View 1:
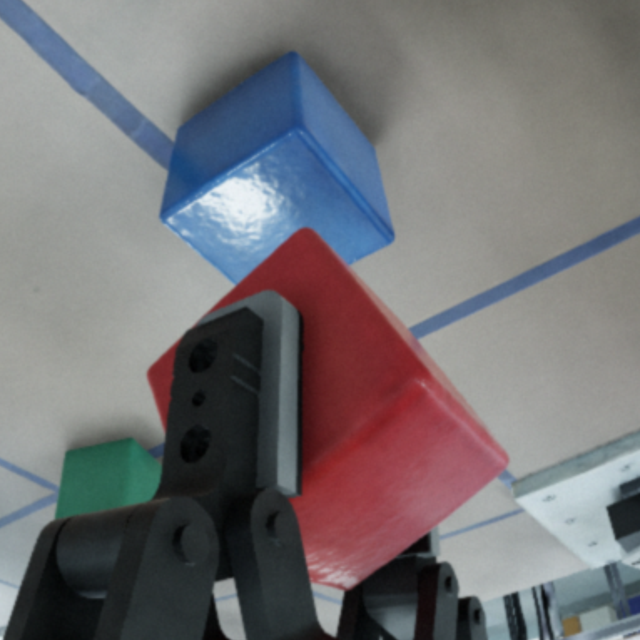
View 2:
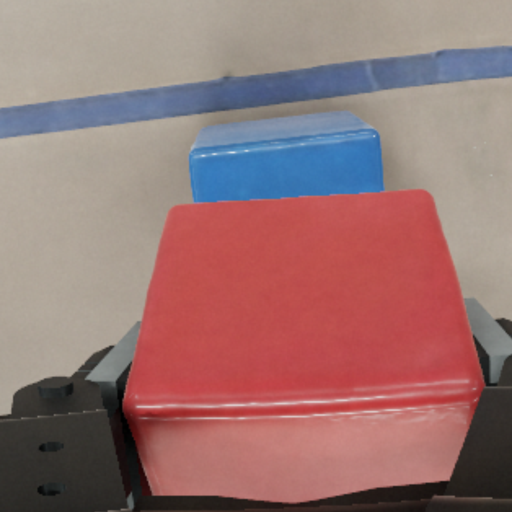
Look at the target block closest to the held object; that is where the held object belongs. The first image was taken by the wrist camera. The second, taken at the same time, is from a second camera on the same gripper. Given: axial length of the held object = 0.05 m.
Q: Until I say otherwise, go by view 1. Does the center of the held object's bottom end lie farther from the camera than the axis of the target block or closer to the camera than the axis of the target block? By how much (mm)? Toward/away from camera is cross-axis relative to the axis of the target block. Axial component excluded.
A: Farther, 0.3 mm
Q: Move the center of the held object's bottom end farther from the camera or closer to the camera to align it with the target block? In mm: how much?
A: Closer, 0.3 mm
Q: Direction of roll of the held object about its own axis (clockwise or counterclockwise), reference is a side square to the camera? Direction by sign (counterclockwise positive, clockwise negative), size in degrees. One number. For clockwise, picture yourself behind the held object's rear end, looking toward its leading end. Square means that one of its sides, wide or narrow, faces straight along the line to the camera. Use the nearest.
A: 15
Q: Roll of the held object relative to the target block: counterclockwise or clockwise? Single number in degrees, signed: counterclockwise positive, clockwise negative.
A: -1
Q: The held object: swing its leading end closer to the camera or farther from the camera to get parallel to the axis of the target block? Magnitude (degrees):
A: Closer, 8°
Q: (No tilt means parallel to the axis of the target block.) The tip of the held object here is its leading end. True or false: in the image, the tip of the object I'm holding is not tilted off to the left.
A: False
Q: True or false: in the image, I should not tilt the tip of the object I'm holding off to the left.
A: True
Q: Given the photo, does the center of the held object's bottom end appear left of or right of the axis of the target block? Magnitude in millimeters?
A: 0.0 mm
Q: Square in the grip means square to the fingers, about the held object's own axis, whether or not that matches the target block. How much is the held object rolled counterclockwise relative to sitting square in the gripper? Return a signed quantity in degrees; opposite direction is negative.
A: -1
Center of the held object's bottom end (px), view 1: (283, 346)
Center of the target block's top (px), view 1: (279, 231)
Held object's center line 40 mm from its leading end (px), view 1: (358, 472)
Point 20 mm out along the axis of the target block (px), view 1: (281, 281)
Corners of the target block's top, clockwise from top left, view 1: (156, 221), (300, 127), (398, 243), (264, 313)
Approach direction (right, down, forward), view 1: [-0.06, -0.77, 0.64]
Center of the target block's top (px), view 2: (293, 237)
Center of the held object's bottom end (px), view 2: (306, 291)
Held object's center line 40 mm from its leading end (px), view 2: (309, 453)
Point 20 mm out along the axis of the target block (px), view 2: (299, 260)
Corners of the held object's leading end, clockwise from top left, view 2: (167, 199), (431, 182), (420, 364), (203, 375)
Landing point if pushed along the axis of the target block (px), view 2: (292, 236)
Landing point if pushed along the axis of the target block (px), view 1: (279, 232)
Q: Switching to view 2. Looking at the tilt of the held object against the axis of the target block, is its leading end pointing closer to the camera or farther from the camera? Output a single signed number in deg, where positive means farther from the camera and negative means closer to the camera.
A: -20
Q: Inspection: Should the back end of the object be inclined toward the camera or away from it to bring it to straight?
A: The back end should be inclined 20° toward the camera.
